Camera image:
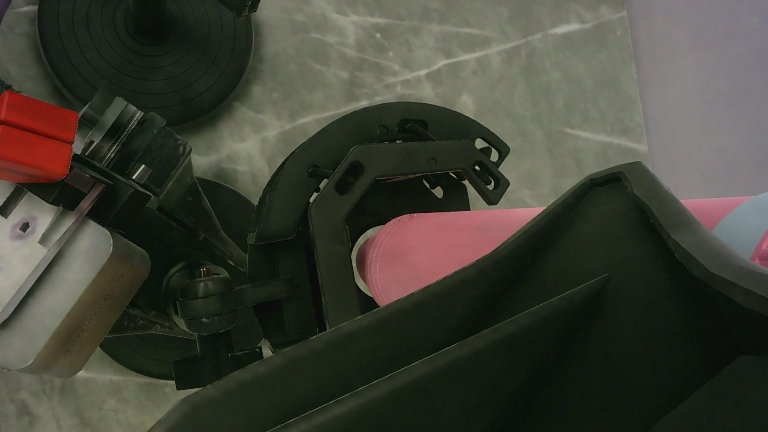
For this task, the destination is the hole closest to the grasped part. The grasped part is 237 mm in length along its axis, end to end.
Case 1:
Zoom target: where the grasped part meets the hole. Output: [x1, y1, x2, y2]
[260, 110, 480, 330]
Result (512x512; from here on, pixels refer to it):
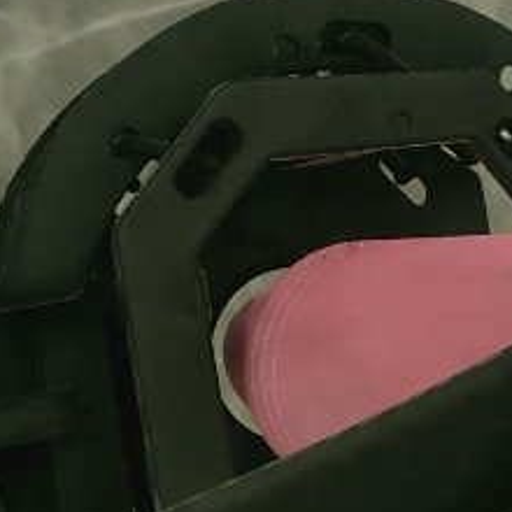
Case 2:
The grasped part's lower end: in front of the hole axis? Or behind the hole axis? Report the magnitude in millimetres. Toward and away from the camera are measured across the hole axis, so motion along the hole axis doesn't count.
in front, 7 mm
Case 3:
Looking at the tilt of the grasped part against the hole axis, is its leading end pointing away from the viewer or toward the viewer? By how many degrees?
toward, 1 degree
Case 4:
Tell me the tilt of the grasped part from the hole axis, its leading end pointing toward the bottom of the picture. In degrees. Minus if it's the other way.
-1
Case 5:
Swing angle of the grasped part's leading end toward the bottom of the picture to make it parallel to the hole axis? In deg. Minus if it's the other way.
1
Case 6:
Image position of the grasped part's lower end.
(272, 350)
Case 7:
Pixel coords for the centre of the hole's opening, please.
(300, 354)
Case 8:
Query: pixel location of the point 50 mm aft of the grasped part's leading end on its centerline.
(401, 372)
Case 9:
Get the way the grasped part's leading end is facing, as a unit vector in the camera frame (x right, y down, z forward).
[-0.32, 0.00, 0.95]
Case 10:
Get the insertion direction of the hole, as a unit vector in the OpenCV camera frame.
[-0.31, 0.02, 0.95]
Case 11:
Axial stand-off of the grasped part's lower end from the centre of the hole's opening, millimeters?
9 mm
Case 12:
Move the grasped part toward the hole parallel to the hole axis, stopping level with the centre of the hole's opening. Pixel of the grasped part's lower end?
(255, 348)
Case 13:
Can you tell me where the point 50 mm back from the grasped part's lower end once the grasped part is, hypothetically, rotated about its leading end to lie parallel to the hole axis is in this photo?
(394, 365)
